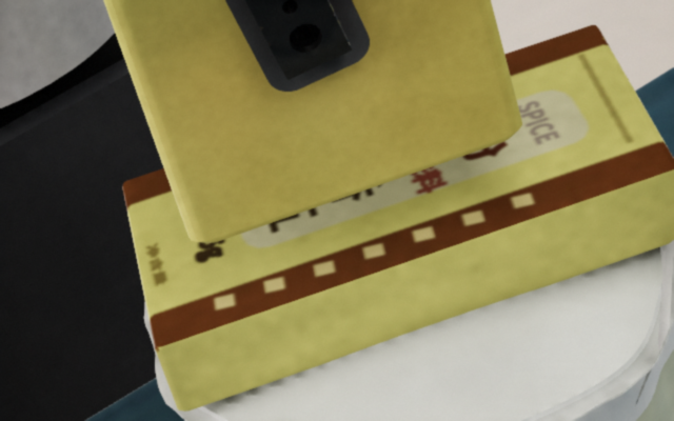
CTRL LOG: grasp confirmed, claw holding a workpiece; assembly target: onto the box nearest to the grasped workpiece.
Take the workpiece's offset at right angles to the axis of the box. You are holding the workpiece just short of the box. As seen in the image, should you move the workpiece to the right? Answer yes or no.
Yes
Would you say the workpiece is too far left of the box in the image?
Yes
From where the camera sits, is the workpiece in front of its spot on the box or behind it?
behind
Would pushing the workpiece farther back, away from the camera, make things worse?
Yes
